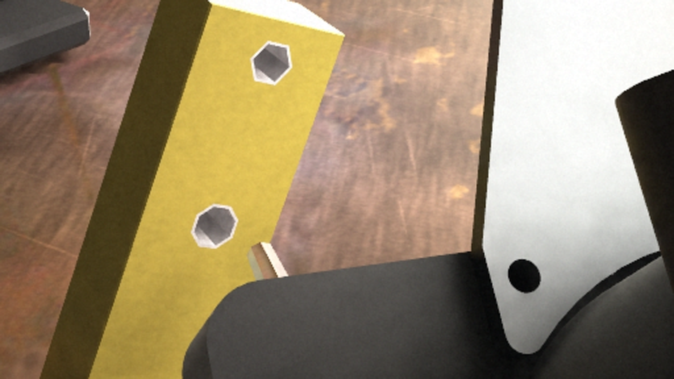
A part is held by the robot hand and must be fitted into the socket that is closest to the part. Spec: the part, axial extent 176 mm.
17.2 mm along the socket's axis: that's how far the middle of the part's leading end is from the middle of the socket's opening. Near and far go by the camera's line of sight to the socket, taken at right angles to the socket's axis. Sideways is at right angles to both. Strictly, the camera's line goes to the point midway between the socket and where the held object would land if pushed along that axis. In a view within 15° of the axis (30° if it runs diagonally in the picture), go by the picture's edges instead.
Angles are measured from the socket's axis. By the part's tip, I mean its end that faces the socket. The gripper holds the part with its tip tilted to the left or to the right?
The tip is tilted to the right.
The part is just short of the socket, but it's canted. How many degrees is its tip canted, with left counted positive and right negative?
-13°
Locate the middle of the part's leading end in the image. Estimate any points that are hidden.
[260, 252]
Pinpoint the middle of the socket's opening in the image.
[214, 226]
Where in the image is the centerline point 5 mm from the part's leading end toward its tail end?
[267, 267]
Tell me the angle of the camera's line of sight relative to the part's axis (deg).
43
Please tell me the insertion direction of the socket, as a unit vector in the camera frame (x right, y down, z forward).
[-0.47, -0.41, 0.78]
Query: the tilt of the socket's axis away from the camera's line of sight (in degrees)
36
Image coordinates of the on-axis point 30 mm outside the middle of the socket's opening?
[273, 289]
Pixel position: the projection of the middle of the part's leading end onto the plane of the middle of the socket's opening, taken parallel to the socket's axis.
[227, 218]
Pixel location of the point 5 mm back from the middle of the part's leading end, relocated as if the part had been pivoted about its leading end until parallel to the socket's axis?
[270, 263]
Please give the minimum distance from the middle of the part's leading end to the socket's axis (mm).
3
